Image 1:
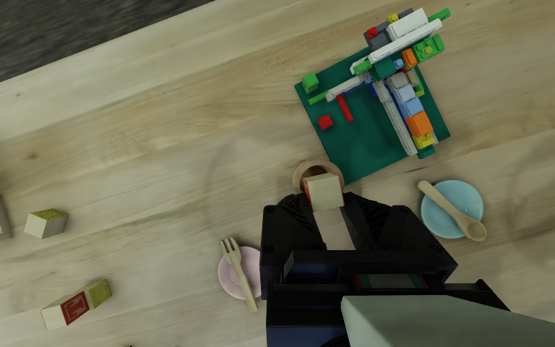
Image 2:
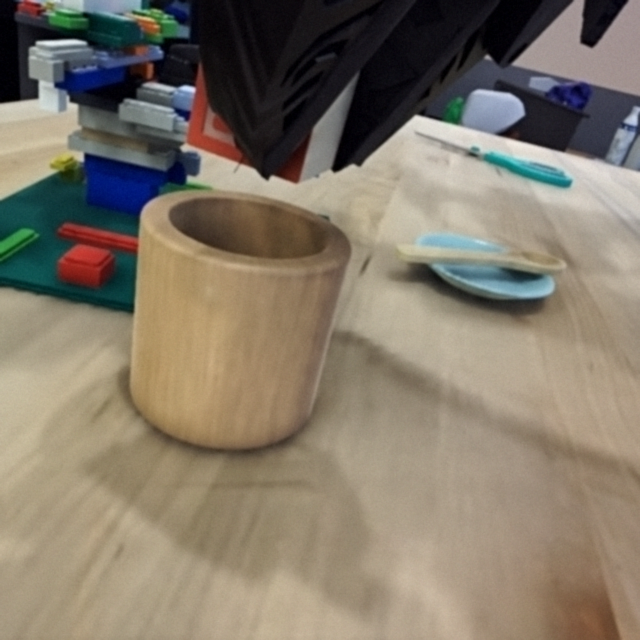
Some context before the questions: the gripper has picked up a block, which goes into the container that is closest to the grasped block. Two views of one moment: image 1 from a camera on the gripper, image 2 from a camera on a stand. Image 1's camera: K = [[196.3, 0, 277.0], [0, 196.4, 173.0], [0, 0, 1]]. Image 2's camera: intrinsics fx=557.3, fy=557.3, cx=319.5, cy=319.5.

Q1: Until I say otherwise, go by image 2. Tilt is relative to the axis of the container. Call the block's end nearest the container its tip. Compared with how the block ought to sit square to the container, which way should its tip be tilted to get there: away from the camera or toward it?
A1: Away from the camera
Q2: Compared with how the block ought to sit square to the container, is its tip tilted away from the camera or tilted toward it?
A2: Toward it
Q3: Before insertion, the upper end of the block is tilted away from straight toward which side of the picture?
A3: Right
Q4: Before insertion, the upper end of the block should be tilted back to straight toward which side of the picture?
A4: Left
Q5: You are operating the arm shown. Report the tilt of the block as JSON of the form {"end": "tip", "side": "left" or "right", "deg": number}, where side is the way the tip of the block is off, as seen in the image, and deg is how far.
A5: {"end": "tip", "side": "left", "deg": 4}
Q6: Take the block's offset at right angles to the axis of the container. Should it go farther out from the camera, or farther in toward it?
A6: Farther out from the camera, 3.8 mm.
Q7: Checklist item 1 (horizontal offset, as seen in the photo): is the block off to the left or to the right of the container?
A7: Right
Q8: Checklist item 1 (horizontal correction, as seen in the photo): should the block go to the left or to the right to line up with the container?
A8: Left
